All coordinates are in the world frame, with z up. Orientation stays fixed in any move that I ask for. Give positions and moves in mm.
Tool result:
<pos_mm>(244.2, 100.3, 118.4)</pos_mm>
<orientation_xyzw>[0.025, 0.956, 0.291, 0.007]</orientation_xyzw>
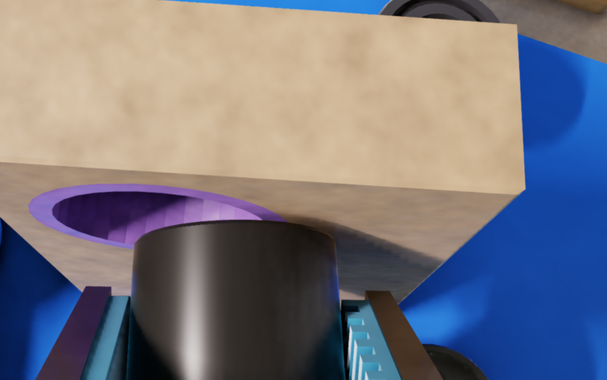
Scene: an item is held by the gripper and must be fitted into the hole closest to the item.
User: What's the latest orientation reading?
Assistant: [0.025, 0.956, 0.291, 0.007]
